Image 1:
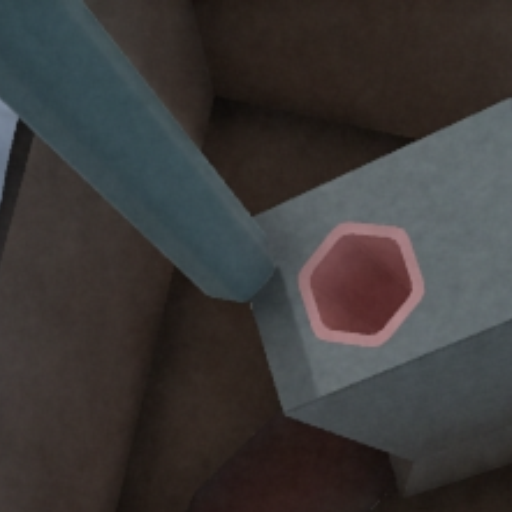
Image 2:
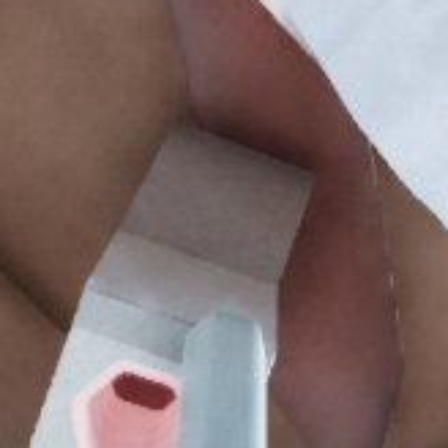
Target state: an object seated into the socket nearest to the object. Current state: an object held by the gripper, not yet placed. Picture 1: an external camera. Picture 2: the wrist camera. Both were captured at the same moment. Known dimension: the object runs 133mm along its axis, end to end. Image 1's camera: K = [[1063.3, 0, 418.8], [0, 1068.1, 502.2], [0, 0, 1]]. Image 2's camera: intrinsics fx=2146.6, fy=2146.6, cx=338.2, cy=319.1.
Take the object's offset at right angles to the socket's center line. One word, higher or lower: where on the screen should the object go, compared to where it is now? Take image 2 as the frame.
lower
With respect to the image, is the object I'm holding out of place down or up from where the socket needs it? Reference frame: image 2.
up
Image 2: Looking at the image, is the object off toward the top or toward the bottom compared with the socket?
It's off toward the top of the image.
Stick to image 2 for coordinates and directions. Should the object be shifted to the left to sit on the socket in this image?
Yes
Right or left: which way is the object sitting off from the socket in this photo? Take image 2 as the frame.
right
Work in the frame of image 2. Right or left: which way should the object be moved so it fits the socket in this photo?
left
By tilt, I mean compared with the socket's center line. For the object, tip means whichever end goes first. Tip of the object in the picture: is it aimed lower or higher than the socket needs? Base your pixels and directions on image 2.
higher
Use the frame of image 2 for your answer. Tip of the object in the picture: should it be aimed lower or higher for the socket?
lower
